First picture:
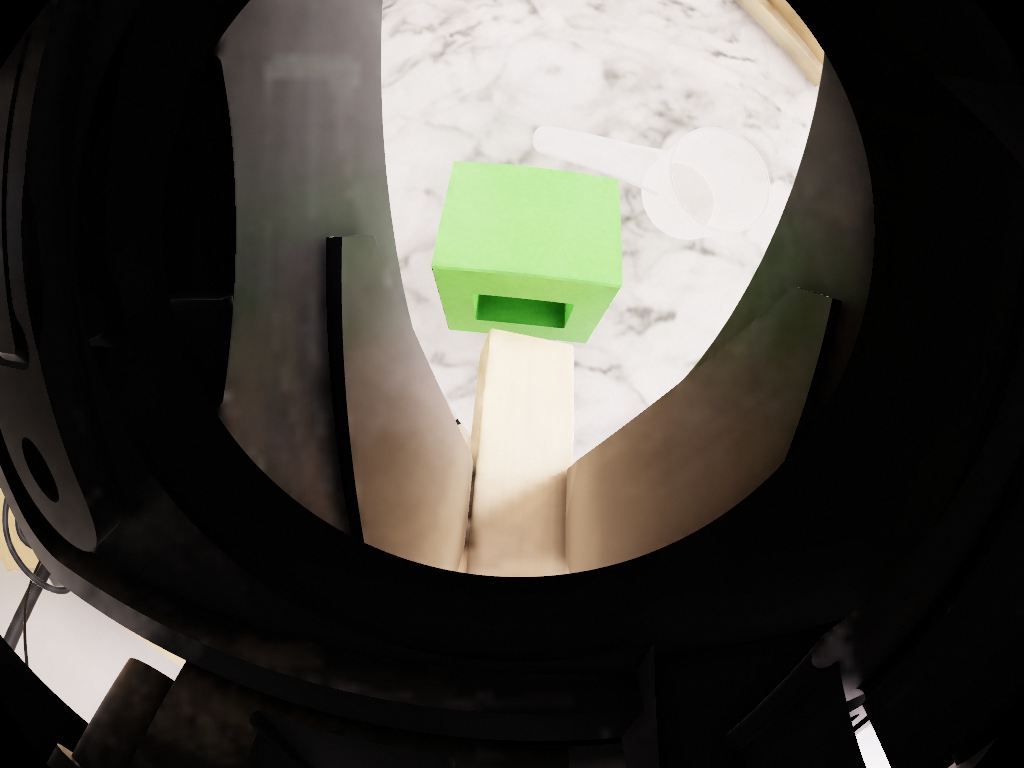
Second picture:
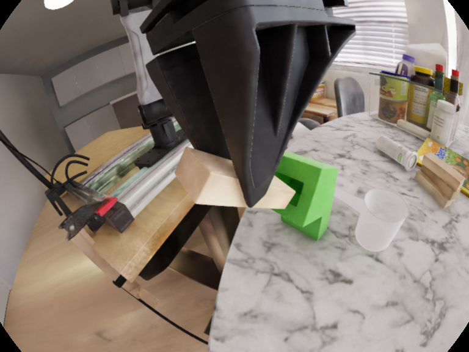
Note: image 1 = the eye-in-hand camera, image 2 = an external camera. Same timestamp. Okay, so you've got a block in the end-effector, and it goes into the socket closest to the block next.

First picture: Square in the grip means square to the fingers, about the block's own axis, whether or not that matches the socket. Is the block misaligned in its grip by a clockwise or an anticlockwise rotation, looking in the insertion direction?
Clockwise

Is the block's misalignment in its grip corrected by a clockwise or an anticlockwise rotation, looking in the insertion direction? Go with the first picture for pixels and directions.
Anticlockwise

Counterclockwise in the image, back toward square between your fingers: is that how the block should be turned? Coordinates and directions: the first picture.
Yes

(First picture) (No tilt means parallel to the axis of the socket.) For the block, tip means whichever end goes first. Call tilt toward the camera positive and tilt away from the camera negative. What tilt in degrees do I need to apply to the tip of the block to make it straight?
+13°

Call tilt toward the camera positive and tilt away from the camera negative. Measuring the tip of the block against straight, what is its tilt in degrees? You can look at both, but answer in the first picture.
-13°

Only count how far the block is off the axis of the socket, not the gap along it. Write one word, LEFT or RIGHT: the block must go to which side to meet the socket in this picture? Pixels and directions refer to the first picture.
LEFT

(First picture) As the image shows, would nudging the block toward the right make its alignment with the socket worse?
Yes

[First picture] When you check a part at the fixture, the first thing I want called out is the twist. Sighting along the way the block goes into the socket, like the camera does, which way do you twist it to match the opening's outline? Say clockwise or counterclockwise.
counterclockwise

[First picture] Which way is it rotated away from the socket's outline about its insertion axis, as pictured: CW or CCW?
CW

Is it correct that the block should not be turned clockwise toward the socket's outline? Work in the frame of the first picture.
Yes
